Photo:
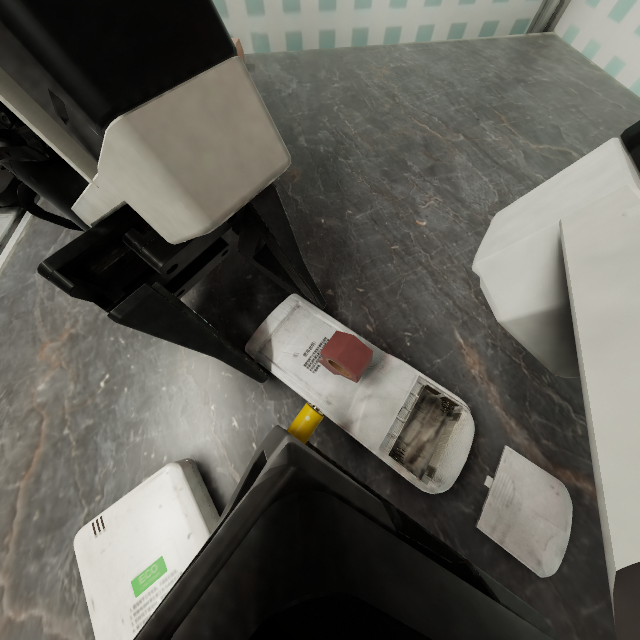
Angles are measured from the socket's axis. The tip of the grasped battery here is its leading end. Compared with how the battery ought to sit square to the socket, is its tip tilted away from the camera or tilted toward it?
Toward it

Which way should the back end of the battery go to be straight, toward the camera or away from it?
Toward the camera, by 9°.

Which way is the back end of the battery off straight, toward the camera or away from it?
Away from the camera, by 9°.

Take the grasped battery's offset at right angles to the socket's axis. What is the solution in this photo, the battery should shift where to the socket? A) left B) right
A
